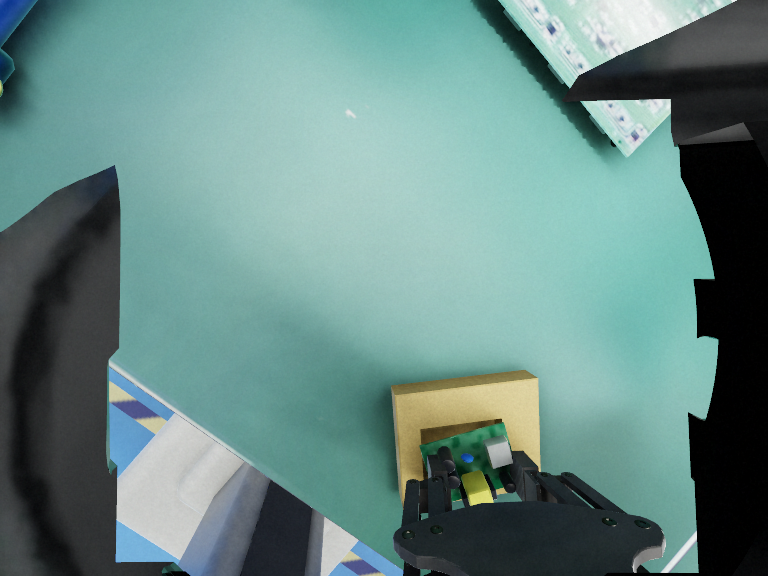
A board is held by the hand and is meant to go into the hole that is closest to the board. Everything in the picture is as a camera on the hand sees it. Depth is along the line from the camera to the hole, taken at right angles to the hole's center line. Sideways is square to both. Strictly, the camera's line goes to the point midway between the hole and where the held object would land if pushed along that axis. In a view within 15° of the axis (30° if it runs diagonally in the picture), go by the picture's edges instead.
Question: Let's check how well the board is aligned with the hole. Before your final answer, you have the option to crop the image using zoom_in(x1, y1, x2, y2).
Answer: zoom_in(380, 370, 560, 550)
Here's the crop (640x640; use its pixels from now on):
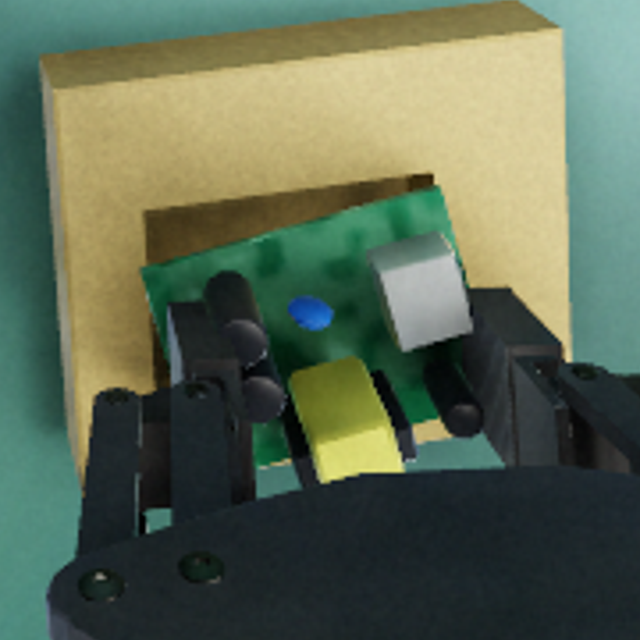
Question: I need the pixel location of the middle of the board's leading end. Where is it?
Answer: [319, 332]
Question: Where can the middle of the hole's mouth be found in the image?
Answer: [295, 297]
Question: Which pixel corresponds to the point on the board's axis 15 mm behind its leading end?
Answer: [344, 393]
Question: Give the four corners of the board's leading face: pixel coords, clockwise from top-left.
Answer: [139, 267], [438, 183], [498, 396], [202, 477]
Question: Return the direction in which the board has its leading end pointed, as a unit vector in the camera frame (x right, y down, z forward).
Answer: [0.01, -0.08, 1.00]
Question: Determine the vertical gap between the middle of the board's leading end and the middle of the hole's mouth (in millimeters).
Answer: 9 mm
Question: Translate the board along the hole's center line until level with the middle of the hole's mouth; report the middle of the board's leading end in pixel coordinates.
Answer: [298, 297]
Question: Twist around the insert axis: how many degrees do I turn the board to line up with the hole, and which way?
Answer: 12°, clockwise
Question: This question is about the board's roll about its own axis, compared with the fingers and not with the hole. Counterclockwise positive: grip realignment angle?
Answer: -13°
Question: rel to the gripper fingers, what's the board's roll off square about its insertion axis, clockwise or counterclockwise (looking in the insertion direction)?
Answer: counterclockwise
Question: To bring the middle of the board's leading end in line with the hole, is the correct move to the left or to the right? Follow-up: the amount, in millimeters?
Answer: 0 mm
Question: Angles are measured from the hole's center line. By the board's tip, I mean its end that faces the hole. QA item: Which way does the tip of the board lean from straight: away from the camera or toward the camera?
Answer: The tip leans 5° away from the camera.
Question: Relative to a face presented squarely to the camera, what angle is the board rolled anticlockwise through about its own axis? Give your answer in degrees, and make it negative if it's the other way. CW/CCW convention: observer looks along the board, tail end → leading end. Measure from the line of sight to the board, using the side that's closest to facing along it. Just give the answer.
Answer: -6
